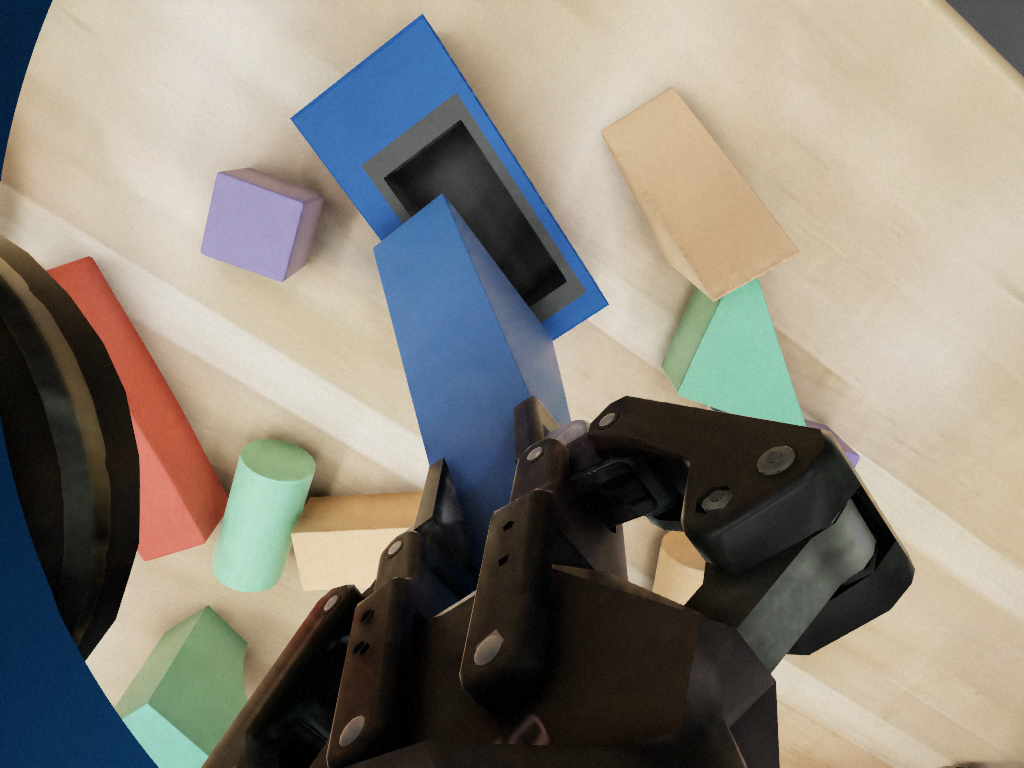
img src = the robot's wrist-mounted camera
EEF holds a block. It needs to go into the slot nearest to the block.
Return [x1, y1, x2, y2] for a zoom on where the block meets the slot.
[160, 20, 740, 600]
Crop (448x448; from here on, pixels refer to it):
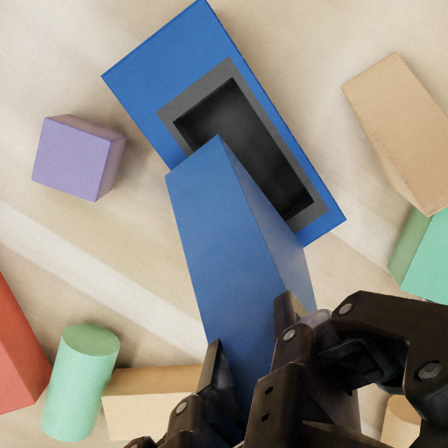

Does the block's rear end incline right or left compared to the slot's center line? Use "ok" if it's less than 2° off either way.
ok

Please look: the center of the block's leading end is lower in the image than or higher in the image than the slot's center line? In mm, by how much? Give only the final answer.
Lower, 25 mm

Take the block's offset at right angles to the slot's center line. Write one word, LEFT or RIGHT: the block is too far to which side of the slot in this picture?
LEFT

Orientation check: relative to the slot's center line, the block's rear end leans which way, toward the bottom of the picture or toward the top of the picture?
Down

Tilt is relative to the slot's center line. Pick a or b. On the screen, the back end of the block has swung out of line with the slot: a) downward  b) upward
a

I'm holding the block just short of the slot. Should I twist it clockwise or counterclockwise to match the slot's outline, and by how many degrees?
Clockwise, 2 degrees.

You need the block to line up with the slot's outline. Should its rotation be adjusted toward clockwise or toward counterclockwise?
It should be adjusted toward clockwise.

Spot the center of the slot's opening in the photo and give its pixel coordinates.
(245, 163)

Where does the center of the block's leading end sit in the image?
(235, 211)

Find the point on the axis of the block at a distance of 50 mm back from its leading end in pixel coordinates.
(233, 243)

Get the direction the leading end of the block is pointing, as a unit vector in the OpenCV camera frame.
[-0.04, -0.41, 0.91]

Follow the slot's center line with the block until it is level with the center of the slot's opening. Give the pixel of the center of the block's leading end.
(236, 208)

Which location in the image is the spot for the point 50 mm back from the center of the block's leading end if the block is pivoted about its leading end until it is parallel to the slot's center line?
(230, 237)
